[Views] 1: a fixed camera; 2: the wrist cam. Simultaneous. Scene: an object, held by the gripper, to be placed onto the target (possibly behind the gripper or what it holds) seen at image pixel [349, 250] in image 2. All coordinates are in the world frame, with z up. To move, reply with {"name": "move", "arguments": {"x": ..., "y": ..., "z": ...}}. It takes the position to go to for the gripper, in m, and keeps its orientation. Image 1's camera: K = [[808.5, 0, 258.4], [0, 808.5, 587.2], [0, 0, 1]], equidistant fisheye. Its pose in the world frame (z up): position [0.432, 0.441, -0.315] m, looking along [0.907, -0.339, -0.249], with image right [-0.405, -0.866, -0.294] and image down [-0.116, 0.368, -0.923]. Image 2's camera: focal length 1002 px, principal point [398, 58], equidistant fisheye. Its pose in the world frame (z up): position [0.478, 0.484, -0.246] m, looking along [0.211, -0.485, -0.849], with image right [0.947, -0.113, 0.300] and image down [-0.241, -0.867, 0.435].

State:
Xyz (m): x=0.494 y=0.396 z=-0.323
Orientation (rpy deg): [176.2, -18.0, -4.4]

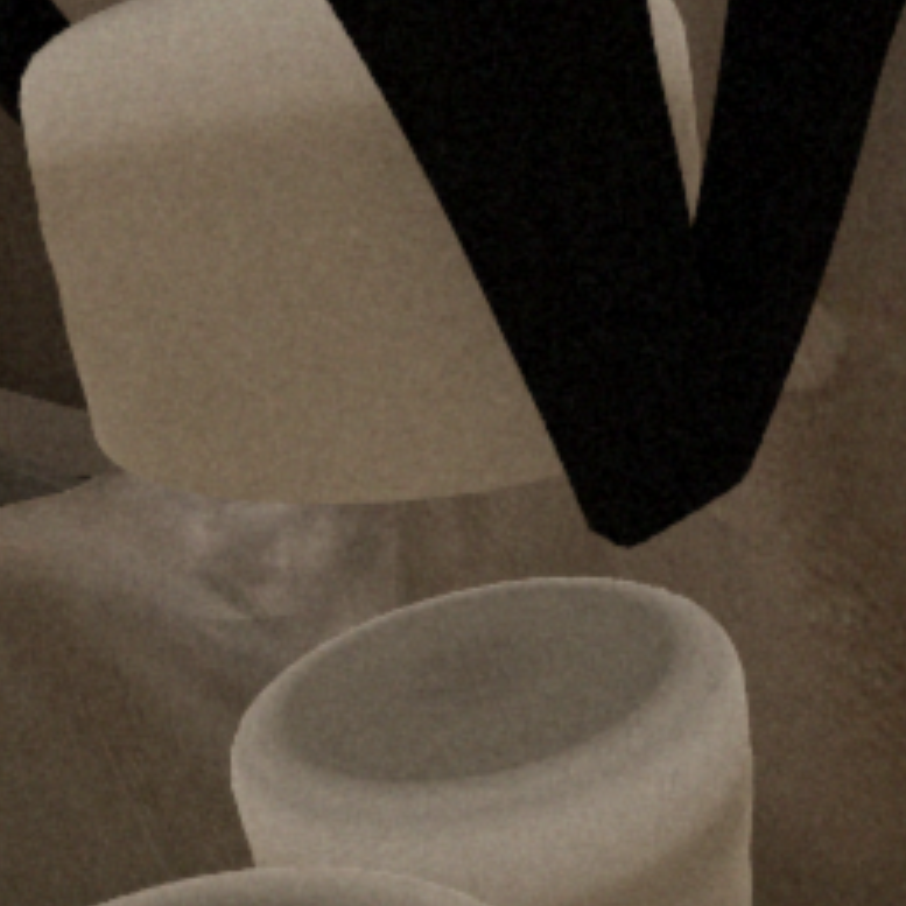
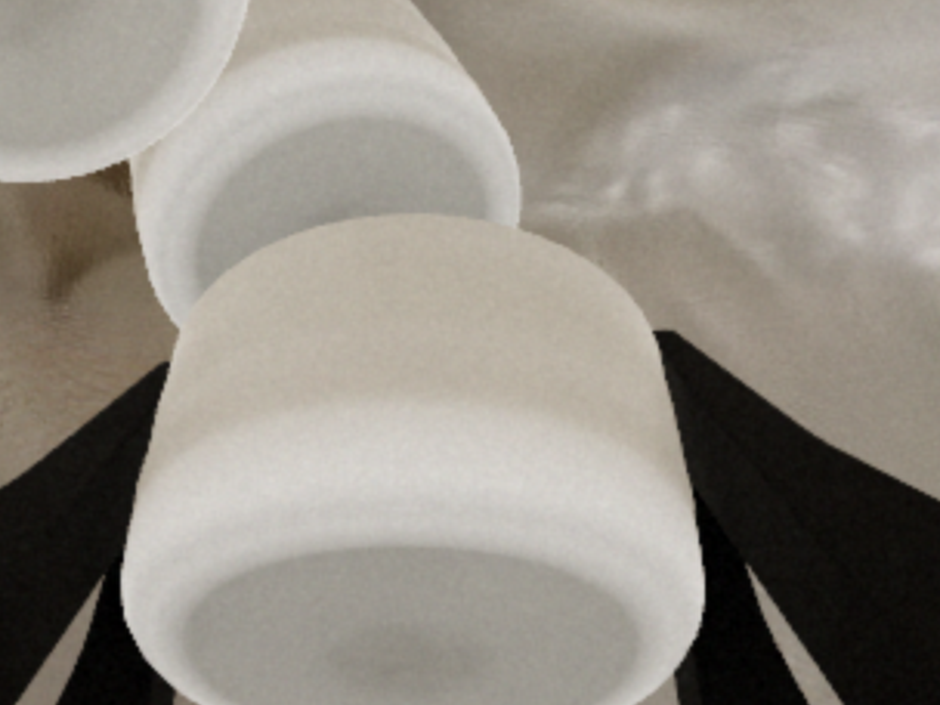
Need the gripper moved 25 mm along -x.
{"name": "move", "arguments": {"x": 0.469, "y": 0.396, "z": -0.323}}
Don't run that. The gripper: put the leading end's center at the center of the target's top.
{"name": "move", "arguments": {"x": 0.495, "y": 0.395, "z": -0.353}}
